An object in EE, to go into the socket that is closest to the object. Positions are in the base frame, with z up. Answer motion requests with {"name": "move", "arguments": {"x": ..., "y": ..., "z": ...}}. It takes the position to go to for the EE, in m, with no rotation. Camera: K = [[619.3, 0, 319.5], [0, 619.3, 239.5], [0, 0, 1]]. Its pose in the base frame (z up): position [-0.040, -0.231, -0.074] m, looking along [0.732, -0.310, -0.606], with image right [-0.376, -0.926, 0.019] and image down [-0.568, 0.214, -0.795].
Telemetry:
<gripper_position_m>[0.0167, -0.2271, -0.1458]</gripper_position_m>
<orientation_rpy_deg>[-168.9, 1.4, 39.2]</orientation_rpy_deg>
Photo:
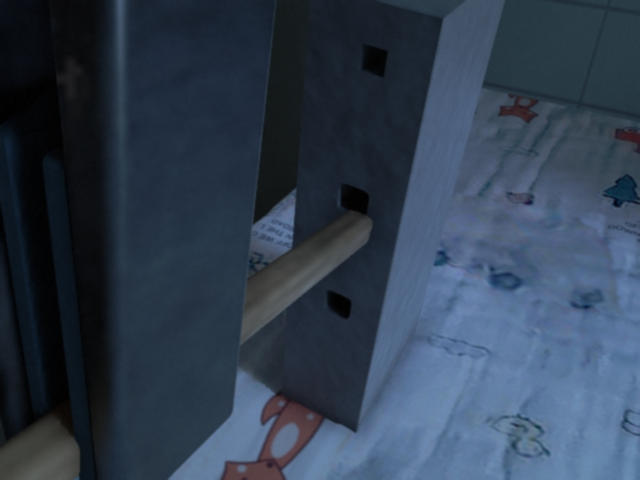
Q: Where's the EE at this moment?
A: [0.0167, -0.2271, -0.1458]

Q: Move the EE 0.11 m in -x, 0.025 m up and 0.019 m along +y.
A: {"name": "move", "arguments": {"x": -0.0933, "y": -0.2081, "z": -0.1208}}

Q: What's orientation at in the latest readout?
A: [-168.9, 1.4, 39.2]

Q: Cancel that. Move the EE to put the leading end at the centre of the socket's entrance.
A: {"name": "move", "arguments": {"x": 0.0231, "y": -0.2278, "z": -0.1436}}
